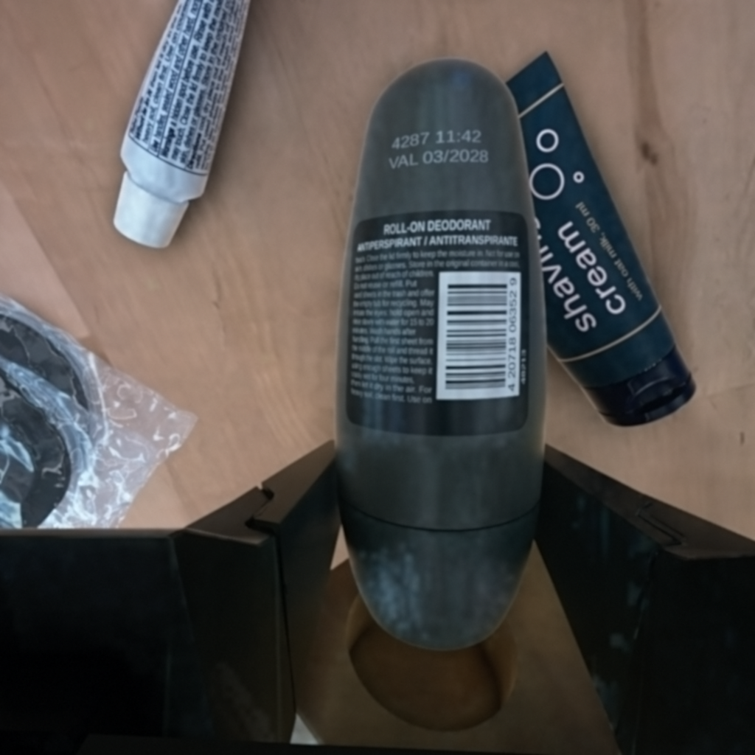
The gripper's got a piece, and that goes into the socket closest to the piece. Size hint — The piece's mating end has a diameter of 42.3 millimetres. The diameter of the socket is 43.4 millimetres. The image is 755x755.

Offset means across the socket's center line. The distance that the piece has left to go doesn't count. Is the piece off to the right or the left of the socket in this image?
The left

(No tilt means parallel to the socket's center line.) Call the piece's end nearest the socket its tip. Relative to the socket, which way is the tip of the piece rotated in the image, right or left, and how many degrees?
Right, 9 degrees

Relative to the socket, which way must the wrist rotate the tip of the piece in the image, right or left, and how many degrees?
Left, 9 degrees

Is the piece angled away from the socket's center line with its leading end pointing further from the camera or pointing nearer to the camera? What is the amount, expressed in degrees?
Nearer, 12 deg

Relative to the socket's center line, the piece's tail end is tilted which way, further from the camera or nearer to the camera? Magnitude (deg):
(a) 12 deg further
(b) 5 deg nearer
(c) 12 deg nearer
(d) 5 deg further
a

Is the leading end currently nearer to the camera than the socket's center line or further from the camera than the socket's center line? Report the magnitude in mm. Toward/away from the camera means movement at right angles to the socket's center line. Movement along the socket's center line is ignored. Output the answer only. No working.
Nearer, 3 mm
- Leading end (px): (433, 601)
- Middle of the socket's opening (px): (430, 632)
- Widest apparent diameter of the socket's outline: 183 px
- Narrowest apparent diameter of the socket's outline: 153 px
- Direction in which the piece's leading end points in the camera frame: [0.01, 0.99, 0.16]
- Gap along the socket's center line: 15 mm
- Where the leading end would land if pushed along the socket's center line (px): (425, 644)
